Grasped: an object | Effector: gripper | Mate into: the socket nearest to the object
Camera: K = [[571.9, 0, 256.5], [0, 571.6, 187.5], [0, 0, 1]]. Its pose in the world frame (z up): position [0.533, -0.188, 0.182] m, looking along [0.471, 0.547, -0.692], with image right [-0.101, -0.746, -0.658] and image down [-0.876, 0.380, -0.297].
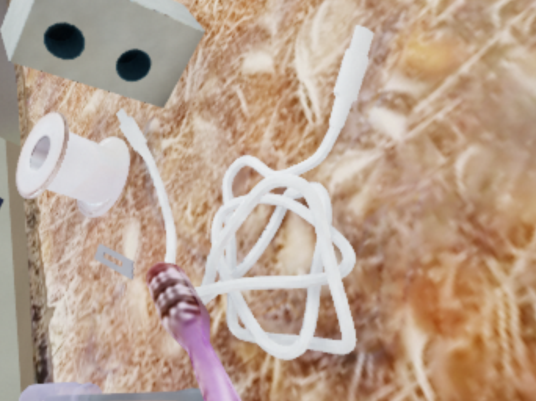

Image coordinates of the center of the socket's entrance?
(64, 41)
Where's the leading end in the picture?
(163, 270)
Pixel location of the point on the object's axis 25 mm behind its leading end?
(184, 318)
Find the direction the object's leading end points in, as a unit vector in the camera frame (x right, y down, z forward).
[-0.38, -0.43, 0.82]
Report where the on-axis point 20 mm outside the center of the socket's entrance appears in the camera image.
(72, 60)
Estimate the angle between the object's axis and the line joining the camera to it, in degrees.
37.1 deg
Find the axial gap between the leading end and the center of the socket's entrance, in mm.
155.3 mm
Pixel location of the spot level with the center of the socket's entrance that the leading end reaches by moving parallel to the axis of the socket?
(66, 48)
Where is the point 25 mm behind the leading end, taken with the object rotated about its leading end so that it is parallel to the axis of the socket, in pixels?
(189, 331)
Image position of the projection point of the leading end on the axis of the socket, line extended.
(161, 262)
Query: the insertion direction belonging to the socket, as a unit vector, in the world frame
[0.90, 0.44, 0.00]
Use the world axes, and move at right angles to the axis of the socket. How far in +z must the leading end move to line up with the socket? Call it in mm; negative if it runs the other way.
2.7
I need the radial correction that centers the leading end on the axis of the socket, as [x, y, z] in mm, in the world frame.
[1.1, -2.3, 2.7]
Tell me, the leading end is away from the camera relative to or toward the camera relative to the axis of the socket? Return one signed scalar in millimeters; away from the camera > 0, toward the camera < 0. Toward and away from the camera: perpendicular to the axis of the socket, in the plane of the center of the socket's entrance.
3.8
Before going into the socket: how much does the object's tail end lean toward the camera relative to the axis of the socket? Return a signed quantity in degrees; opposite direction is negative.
14.0
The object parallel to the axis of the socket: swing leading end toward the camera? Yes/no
Yes
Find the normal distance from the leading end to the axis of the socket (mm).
3.8 mm
